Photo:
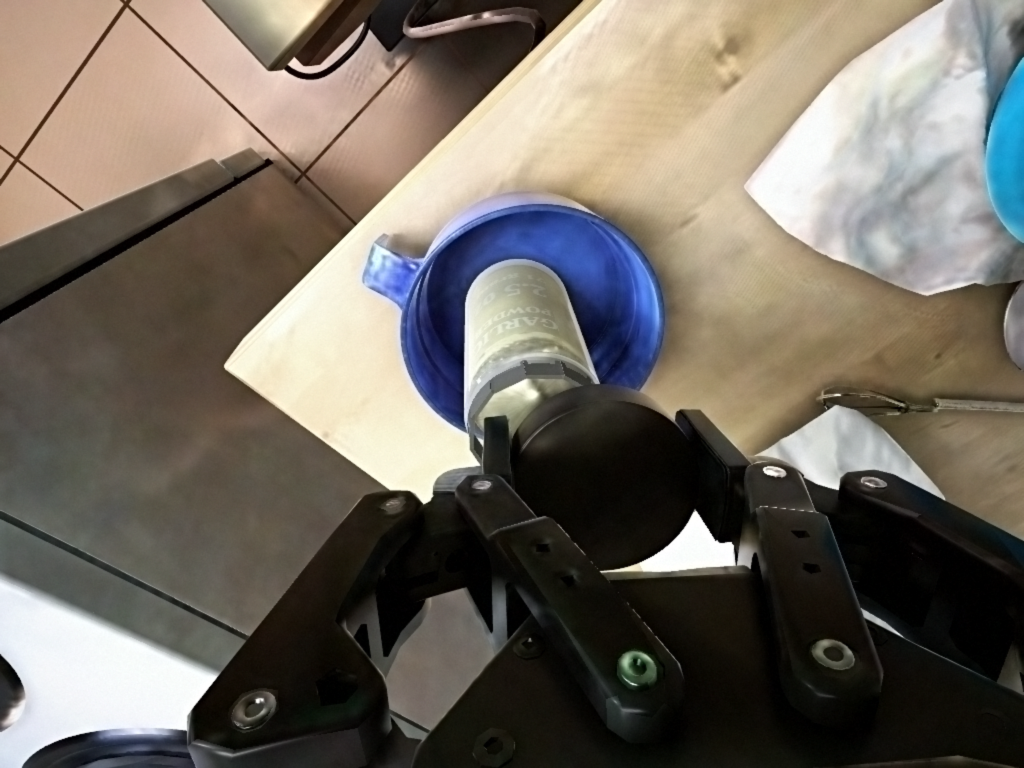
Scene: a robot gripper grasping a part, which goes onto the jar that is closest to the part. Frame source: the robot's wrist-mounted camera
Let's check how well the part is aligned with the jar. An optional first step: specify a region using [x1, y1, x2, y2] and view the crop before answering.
[380, 290, 730, 640]
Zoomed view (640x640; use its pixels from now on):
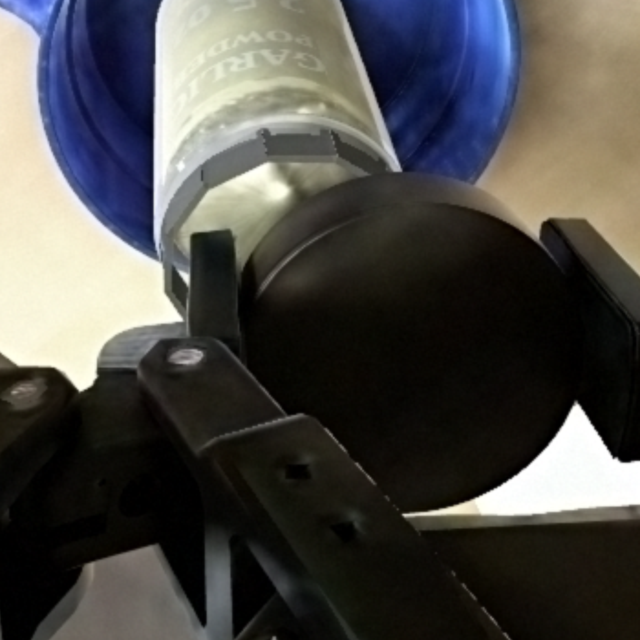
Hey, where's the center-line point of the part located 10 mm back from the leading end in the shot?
(408, 356)
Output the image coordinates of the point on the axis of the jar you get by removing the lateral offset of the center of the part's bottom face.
(309, 353)
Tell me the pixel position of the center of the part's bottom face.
(394, 324)
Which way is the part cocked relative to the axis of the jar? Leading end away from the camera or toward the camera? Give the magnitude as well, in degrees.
away, 11 degrees
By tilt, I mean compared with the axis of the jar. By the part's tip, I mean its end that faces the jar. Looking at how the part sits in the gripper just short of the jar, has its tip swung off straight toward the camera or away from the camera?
Its tip has swung 11° away from the camera.
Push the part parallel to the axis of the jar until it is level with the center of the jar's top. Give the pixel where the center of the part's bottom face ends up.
(367, 239)
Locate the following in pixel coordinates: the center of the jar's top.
(291, 265)
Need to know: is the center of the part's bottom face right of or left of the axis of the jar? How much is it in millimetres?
right, 14 mm
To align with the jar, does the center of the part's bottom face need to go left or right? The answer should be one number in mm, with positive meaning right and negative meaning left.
-14
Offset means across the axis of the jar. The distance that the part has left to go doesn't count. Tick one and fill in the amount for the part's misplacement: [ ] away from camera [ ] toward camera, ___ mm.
Toward camera, 1 mm
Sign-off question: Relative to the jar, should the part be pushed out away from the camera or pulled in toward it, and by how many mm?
Out away from the camera, 1 mm
